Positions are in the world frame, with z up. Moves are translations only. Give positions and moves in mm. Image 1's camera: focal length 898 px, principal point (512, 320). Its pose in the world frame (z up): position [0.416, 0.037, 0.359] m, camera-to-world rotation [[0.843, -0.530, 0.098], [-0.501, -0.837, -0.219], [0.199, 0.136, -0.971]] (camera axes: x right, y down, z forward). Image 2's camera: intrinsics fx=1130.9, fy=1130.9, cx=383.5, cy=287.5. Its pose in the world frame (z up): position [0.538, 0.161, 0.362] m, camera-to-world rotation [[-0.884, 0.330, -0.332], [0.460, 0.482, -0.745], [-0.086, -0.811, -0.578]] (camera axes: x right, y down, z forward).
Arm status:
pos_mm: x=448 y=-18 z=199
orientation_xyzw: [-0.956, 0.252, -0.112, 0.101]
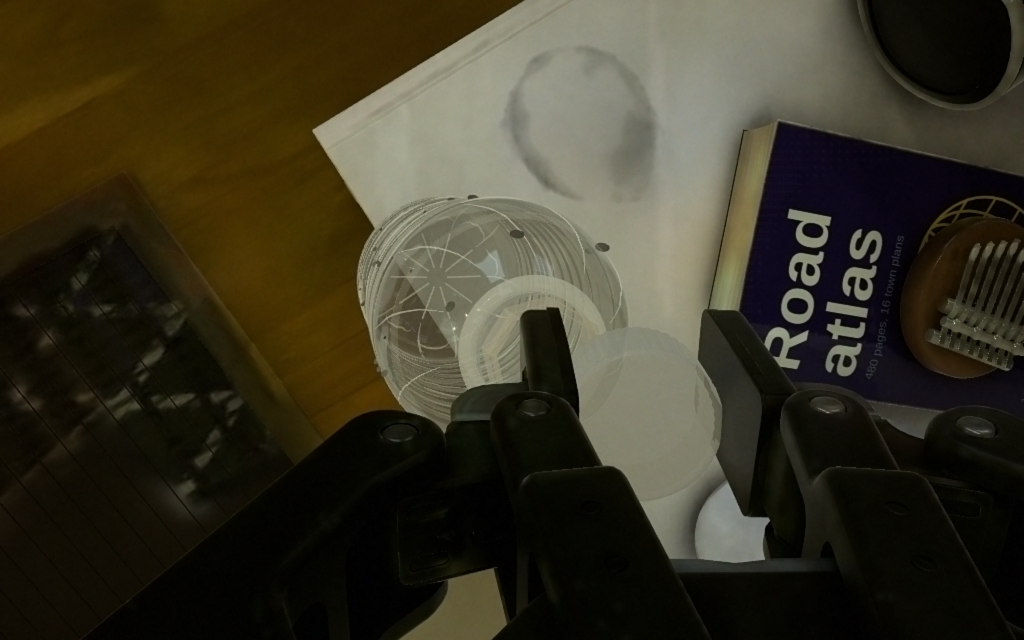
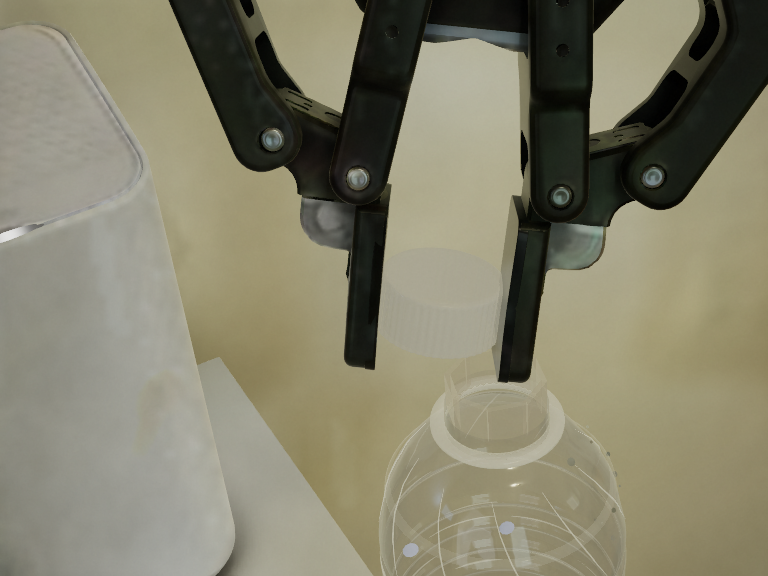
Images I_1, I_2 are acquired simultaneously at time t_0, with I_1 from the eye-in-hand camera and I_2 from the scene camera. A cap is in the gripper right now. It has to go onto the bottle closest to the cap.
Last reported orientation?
[-0.956, 0.252, -0.112, 0.101]
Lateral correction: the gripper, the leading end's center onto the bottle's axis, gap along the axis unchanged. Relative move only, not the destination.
x=-8 y=12 z=0
